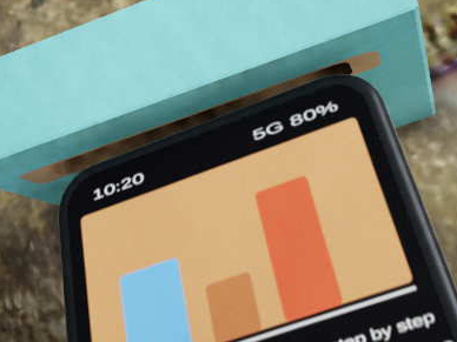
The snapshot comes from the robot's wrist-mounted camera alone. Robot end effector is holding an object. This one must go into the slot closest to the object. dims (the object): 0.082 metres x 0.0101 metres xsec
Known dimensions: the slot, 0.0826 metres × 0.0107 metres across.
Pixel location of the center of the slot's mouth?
(196, 121)
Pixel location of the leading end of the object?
(210, 127)
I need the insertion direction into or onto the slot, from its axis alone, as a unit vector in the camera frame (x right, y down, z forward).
[-0.25, -0.89, 0.39]
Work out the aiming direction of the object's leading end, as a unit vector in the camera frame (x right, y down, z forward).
[-0.21, -0.80, 0.57]
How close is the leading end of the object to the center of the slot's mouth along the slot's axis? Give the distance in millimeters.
5 mm
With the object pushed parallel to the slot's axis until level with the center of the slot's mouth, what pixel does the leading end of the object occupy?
(205, 108)
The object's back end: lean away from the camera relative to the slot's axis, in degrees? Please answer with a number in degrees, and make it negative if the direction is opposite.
-11
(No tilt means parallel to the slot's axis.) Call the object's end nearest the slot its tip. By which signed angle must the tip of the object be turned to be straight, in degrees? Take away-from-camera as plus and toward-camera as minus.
-11°
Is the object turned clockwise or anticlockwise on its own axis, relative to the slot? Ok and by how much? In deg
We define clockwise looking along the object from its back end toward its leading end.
anticlockwise, 1 degree
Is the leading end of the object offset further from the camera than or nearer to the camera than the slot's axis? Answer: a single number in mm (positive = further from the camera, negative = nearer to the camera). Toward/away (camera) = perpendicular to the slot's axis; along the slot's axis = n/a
-8
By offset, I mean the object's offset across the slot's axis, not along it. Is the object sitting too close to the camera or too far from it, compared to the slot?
Too close
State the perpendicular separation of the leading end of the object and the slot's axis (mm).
8 mm
